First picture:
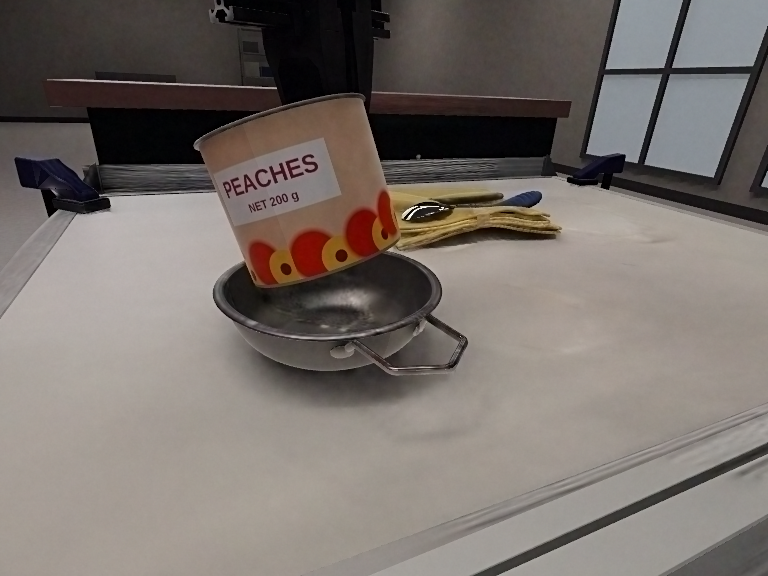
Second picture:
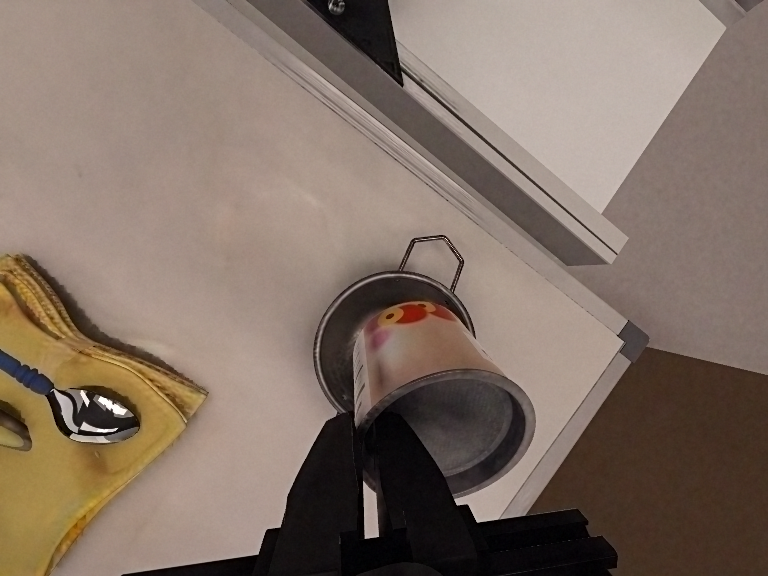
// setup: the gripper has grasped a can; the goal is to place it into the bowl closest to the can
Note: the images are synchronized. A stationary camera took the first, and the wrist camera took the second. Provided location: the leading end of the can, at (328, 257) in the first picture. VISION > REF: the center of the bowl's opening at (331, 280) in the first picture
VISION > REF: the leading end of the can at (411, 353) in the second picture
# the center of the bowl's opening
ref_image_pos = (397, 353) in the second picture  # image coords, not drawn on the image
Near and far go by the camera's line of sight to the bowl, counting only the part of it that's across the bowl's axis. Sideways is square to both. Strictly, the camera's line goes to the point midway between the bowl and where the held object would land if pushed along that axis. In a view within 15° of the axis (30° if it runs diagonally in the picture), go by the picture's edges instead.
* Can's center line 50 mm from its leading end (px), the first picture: (287, 136)
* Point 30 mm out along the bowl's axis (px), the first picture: (330, 214)
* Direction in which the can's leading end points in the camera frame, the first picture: [0.29, 0.92, 0.28]
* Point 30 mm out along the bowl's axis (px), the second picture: (405, 370)
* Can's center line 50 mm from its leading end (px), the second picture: (441, 433)
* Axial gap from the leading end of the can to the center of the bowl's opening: 13.3 mm
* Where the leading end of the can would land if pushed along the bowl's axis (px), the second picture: (407, 347)
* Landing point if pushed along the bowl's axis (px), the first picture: (329, 286)
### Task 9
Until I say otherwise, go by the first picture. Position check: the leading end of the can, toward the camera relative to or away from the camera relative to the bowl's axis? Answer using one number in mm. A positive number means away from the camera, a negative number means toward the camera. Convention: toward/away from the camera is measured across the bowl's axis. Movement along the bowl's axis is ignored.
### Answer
-7.0
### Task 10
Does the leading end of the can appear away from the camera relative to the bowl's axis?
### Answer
No
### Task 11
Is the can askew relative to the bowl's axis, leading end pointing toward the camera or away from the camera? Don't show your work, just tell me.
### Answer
Toward
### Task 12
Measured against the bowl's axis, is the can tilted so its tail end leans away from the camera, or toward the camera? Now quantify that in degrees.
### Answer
Away, 10 deg
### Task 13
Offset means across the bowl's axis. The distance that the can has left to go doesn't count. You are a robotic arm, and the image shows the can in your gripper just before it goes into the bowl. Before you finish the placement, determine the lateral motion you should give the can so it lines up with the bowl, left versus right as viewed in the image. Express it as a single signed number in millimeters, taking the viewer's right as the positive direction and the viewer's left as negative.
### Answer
+0.9 mm
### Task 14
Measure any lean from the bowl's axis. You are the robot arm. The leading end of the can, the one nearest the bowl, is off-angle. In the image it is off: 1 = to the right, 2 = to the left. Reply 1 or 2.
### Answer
1
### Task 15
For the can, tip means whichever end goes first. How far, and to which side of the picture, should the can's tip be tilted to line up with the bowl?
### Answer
18° to the left
